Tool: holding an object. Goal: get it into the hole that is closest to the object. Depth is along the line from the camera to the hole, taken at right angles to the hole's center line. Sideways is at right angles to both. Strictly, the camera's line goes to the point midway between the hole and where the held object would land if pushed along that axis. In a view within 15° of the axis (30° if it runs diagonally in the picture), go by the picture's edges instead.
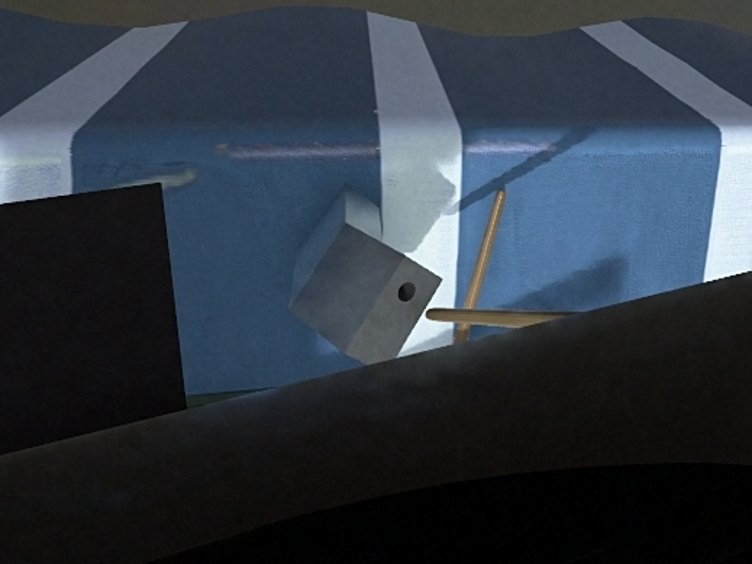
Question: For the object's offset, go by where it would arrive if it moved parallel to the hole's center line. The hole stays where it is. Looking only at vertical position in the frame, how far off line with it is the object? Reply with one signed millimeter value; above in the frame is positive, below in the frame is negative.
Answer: -2.1 mm

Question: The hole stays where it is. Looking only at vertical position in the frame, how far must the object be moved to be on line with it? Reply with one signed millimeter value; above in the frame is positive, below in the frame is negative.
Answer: +2.1 mm

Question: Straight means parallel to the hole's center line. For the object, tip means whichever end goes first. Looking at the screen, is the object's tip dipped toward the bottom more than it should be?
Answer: Yes

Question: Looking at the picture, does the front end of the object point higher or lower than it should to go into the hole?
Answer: lower

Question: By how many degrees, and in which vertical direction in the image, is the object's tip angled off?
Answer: 16° down

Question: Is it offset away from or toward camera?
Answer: Away

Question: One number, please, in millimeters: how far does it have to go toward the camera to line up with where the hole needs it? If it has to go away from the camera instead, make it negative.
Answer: +10.9 mm
